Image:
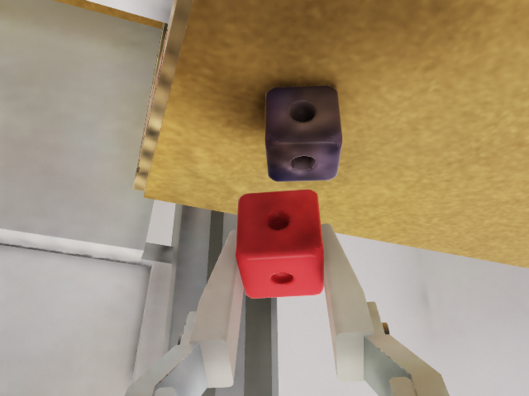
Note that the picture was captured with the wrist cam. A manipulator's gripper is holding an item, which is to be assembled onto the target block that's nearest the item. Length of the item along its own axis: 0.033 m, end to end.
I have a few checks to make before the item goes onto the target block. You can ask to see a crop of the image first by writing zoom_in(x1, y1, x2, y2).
zoom_in(170, 70, 390, 290)
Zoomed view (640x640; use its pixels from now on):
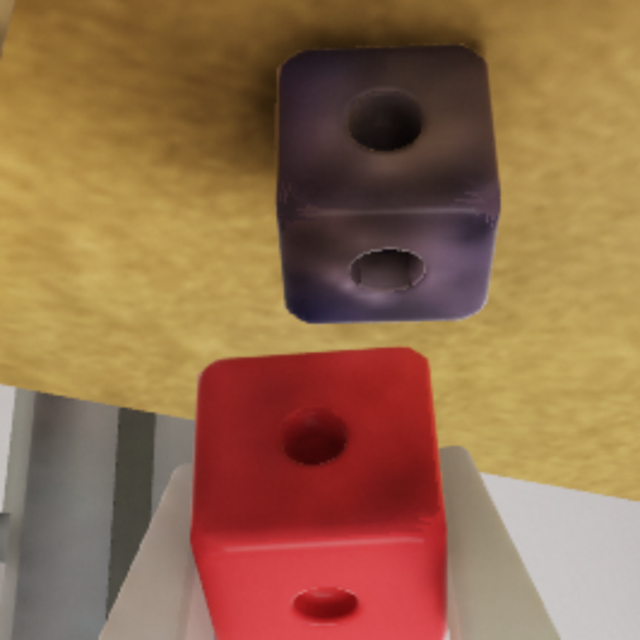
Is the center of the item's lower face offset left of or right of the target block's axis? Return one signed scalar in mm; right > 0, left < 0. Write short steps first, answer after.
Leading end at [319, 416], target block at [387, 273]
Gap along the axis ≈ 24.9 mm
Pushed straight on, it lands at [317, 280]
Its miss has a component of 71.0 px left
Scale that way ≈ 6.24 px/mm
Offset = 71.0 / 6.24 = 11.4 mm
Answer: -11.4
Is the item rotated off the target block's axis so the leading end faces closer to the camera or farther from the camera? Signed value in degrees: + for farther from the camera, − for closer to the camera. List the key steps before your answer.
If it were straight, the item would be seen about 62° from end-on
It's seen about 51° from end-on
Its back end leans 62 - 51 = 11° closer to the camera, so its leading end points farther from the camera
Answer: 11
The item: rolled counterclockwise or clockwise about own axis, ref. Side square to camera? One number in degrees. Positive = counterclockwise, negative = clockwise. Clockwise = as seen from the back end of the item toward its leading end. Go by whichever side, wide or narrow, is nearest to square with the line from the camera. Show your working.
Across its leading end, its midline runs from [213, 423] to [426, 409]
Square to the camera, that would run from [212, 419] to [426, 413]
So it's rolled about 3° counterclockwise
Answer: 3
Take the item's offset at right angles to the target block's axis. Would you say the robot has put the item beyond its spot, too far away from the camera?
Yes
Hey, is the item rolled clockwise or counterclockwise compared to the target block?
Counterclockwise
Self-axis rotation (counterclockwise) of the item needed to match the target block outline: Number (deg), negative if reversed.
-2
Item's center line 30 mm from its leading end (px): [325, 586]
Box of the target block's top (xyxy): [279, 206, 500, 330]
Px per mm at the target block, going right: 6.3
